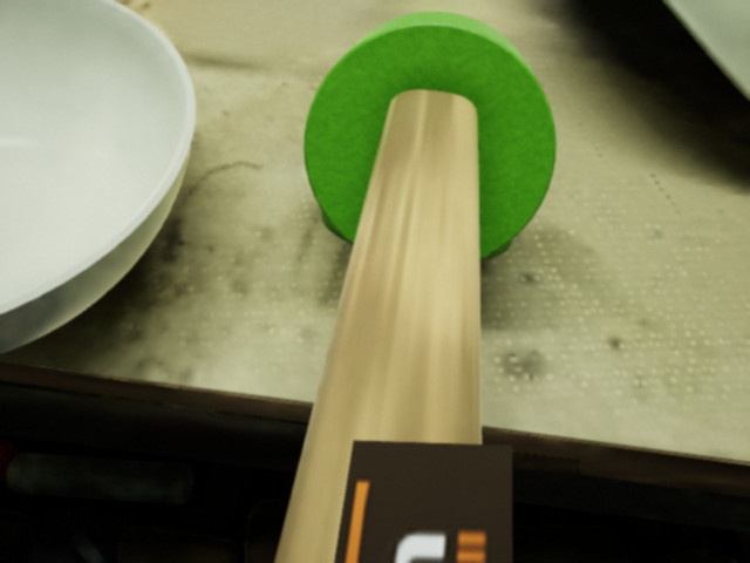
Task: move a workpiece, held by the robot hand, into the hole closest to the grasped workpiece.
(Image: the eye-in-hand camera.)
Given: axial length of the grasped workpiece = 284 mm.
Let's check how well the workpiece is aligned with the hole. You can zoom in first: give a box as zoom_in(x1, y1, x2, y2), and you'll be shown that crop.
zoom_in(250, 0, 610, 360)
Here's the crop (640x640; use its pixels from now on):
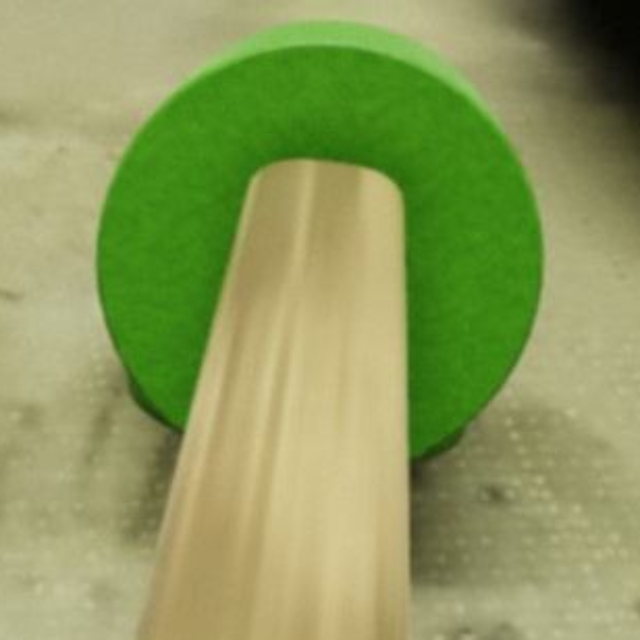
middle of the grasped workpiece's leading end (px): (322, 216)
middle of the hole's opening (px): (316, 275)
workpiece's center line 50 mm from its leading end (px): (302, 389)
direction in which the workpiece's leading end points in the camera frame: [0.11, -0.54, 0.83]
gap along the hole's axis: 4.5 mm
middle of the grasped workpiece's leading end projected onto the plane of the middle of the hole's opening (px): (323, 208)
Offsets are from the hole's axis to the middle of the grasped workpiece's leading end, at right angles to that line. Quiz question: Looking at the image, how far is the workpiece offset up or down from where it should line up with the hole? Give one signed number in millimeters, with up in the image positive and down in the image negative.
+9.6 mm
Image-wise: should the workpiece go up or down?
Down
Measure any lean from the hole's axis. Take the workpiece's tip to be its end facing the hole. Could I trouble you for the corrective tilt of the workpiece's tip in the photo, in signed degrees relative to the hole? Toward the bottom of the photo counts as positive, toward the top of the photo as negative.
+9°
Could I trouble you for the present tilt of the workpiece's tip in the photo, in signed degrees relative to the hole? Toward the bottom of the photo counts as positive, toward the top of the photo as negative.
-9°
